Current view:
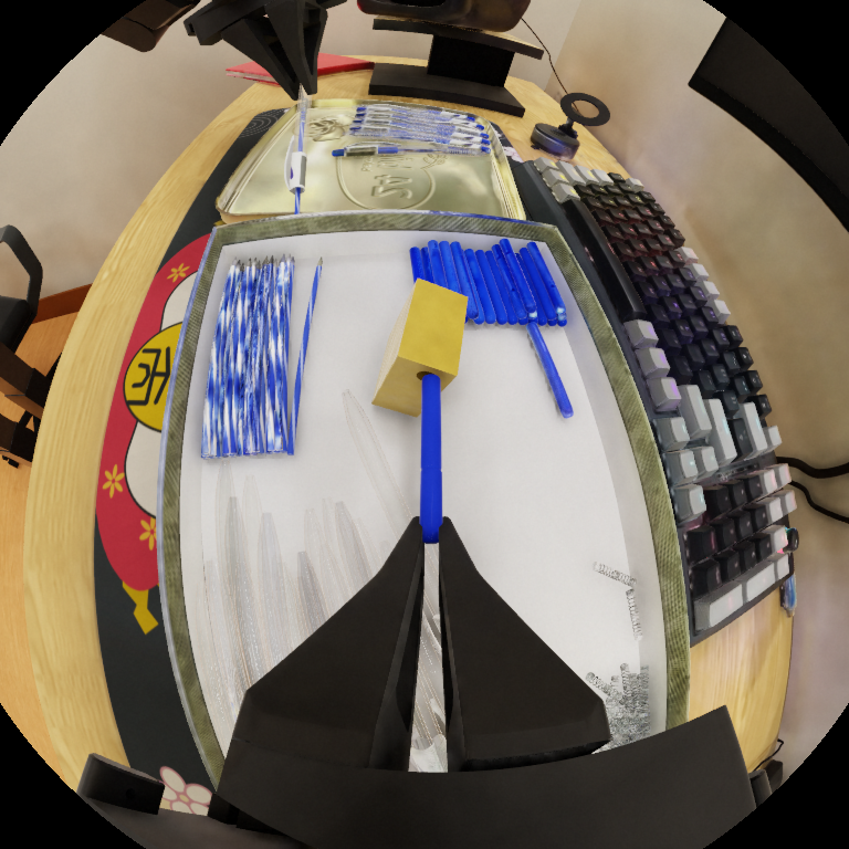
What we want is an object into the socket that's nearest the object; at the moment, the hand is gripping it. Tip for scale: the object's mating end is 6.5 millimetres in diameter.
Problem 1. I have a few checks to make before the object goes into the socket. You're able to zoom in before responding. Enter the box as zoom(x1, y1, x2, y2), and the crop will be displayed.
zoom(370, 350, 490, 470)
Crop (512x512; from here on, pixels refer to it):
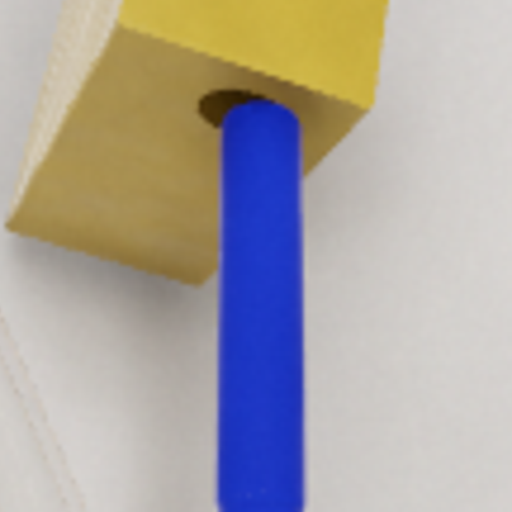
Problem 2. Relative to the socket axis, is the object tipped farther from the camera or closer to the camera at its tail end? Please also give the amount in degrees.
closer, 6.5°
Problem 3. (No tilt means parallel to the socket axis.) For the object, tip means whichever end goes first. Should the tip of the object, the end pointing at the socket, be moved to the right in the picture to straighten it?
Yes
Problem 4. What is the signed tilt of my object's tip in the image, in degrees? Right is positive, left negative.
-8.4°
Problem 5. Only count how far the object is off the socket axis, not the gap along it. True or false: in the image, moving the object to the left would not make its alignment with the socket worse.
True
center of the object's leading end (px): (260, 123)
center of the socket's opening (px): (241, 113)
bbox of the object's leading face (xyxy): [220, 99, 301, 146]
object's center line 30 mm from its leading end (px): (261, 465)
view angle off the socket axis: 60.0°
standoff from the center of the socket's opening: 0.6 mm
